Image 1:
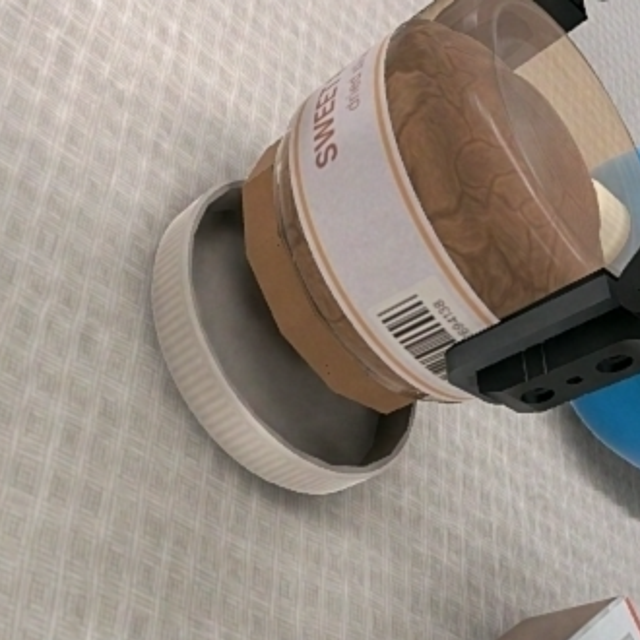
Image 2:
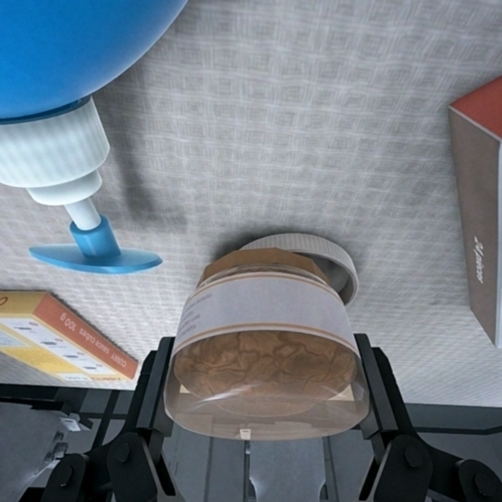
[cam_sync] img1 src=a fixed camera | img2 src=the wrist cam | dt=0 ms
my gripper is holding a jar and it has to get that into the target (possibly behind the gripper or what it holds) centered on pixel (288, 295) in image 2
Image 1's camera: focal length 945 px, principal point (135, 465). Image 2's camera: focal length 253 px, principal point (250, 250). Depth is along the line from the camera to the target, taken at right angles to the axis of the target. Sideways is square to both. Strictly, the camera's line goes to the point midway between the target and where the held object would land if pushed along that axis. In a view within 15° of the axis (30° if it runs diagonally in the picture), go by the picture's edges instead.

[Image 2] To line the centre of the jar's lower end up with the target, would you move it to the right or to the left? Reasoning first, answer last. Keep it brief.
Leading end at (262, 294), target at (288, 295)
Gap along the axis ≈ 4.5 mm
Pushed straight in, it lands at (262, 288)
Its miss has a component of 25.5 px to the left
Scale that way ≈ 1.66 px/mm
Offset = 25.5 / 1.66 = 15.4 mm
Final answer: Right
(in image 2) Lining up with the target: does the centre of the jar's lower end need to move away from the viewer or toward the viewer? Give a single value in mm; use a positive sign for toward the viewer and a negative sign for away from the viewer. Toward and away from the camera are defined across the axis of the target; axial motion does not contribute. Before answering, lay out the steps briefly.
Image 2: leading end at (262, 294), target at (288, 295)
Image 1: leading end at (345, 276), target at (311, 322)
Let g be the gap along the axis, d the offset away from image 2's camera, and s the offset to the right in image 2
s ≈ -15.3 mm
In image 2 it looks -1.8 mm out along the axis: 0.84 g + 0.54 d + 0.03 s = -1.8
In image 1 it looks 13.4 mm out along the axis: 0.83 g - 0.43 d - 0.37 s = 13.4
Solving: g = 4.5 mm, d = -9.4 mm
Final answer: -9.4
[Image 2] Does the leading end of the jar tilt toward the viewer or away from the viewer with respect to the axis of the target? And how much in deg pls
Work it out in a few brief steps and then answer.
Leading end at (262, 294)
50 mm back along its center line: (264, 388)
If it were straight, that would be at (263, 389)
The difference has a component of 1.5 px toward the viewer
At about 0.67 px/mm, that's 1.5 / 0.67 = 2.2 mm
Its tail end leans asin(2.2 / 50) = 3° that way, so its leading end points away from the viewer
Final answer: Away, 3 degrees
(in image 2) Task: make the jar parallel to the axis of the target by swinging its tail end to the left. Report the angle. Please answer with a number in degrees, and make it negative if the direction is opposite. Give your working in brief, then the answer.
Leading end at (262, 294)
50 mm back along its center line: (264, 388)
If it were straight, that would be at (263, 389)
The difference has a component of 1.1 px to the right
At about 2.26 px/mm, that's 1.1 / 2.26 = 0.5 mm
Its tail end leans asin(0.5 / 50) = 1° that way, so its leading end points to the left
Final answer: 1
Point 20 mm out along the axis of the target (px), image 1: (373, 284)
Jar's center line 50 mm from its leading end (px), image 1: (522, 172)
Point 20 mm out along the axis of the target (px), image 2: (290, 326)
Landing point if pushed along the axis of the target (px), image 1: (332, 284)
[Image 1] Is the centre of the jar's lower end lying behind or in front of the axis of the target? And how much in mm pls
Behind, 17.2 mm
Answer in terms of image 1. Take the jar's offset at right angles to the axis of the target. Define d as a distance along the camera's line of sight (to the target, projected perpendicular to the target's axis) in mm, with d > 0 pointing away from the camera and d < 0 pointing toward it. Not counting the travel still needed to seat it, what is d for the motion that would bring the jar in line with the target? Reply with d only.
-17.2
